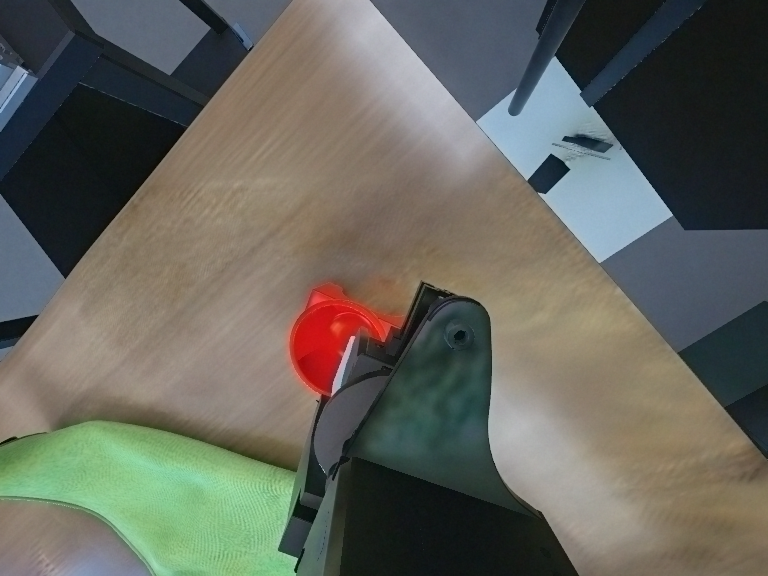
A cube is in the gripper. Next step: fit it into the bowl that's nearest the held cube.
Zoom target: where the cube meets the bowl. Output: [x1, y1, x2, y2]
[270, 230, 550, 510]
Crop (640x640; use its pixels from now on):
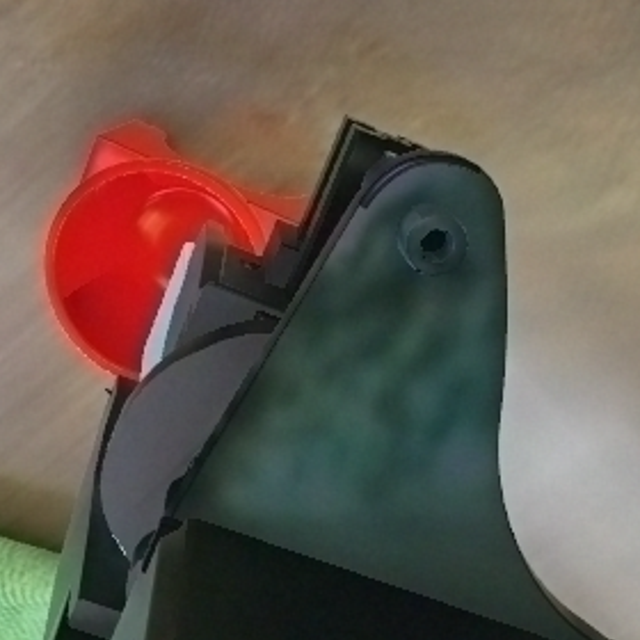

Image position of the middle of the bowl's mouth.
(154, 277)

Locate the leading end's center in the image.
(225, 315)

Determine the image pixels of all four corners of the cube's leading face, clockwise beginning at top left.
(185, 238), (307, 279), (262, 388), (142, 351)

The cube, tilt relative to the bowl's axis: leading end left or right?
left

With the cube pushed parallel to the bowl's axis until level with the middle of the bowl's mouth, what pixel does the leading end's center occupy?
(234, 299)

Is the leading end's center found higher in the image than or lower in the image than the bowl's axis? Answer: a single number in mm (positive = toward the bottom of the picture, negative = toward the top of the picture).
+3.5

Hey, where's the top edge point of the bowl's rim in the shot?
(152, 171)

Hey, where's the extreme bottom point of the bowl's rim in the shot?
(156, 377)

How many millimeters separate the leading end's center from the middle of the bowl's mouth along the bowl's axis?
8.3 mm
